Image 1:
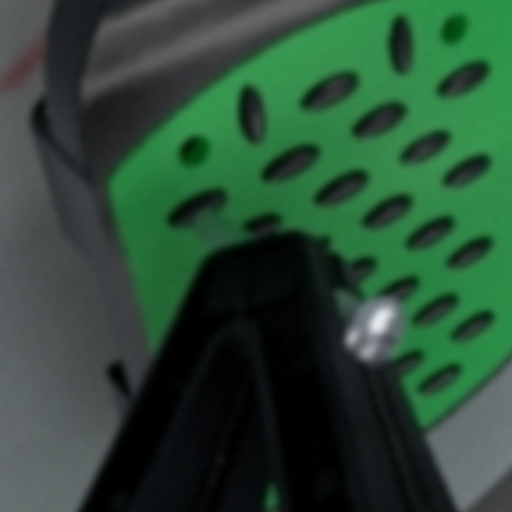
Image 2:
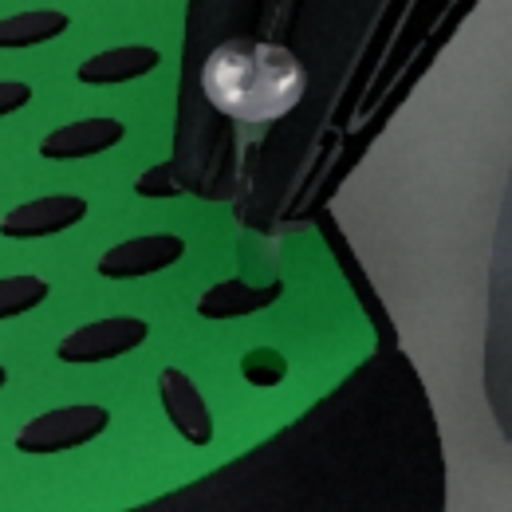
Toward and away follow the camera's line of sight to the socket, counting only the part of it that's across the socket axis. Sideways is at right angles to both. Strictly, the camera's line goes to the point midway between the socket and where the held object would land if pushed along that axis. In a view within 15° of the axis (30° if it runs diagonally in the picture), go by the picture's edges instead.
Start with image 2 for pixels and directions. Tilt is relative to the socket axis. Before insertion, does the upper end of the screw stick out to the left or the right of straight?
left

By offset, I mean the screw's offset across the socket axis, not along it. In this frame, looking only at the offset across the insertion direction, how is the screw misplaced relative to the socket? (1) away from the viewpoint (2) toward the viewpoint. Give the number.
1

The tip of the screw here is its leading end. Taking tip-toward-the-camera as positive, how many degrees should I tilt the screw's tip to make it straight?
6.6 degrees

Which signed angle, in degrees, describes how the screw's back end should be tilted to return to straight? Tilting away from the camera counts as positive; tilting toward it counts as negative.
+6.6°

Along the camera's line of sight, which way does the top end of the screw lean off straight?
Toward the camera

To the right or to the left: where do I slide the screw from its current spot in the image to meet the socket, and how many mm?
To the right, 1.4 mm

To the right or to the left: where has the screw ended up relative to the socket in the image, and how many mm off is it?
To the left, 1.4 mm
